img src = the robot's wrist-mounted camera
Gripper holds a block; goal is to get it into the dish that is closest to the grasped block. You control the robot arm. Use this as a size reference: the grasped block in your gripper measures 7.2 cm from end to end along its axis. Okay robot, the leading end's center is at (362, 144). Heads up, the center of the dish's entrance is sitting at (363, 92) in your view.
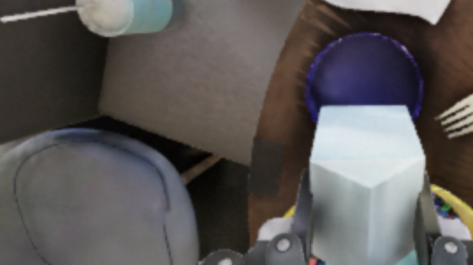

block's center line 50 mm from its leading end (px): (368, 203)
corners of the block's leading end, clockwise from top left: (320, 105), (406, 104), (400, 179), (321, 182)
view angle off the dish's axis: 13 degrees
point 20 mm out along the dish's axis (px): (360, 98)

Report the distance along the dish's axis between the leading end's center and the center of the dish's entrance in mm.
Can't tell exactly from nearly end-on: probably 56 to 85 mm. A look from the side would settle it.
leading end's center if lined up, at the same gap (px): (350, 116)
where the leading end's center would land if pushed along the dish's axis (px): (372, 113)
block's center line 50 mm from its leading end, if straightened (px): (350, 183)

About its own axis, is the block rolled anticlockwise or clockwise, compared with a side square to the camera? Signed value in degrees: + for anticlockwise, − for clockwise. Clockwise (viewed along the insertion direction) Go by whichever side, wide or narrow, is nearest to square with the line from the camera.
-7

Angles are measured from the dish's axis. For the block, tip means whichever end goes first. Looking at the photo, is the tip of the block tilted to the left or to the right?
To the left.

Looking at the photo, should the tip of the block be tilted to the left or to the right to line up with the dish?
To the right.

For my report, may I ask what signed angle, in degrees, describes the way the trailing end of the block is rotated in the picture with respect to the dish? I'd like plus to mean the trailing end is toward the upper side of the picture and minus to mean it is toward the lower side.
-11°

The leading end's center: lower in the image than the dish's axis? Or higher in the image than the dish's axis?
lower

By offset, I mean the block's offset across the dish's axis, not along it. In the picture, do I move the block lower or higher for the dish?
Move it higher in the picture.
